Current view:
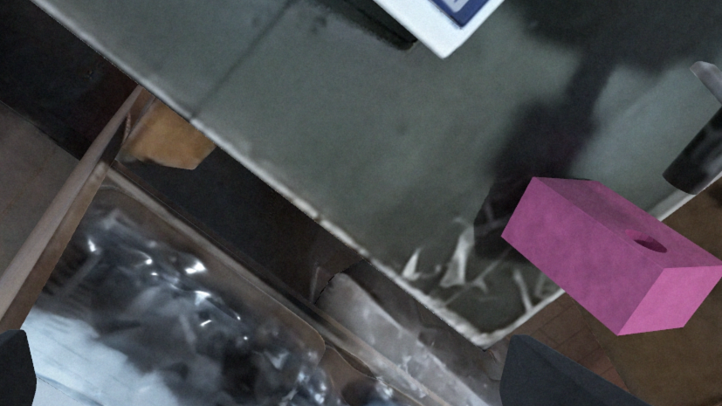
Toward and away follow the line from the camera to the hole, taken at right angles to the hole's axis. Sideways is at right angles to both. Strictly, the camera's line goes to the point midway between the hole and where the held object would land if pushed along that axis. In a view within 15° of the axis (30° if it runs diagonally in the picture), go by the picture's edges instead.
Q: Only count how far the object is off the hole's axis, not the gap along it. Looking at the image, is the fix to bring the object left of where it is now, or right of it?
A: The fix is to bring it right.
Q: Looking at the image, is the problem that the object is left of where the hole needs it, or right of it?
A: It's left of it.
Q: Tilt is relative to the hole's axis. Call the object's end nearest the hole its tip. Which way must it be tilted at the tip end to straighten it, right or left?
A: right
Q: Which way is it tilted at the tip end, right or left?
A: left
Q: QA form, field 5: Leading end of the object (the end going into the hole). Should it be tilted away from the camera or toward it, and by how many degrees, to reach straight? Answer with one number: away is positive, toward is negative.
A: -6°
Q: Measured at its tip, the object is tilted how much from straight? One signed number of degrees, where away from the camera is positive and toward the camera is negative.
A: +6°
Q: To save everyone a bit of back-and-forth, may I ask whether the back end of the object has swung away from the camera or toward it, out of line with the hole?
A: Toward
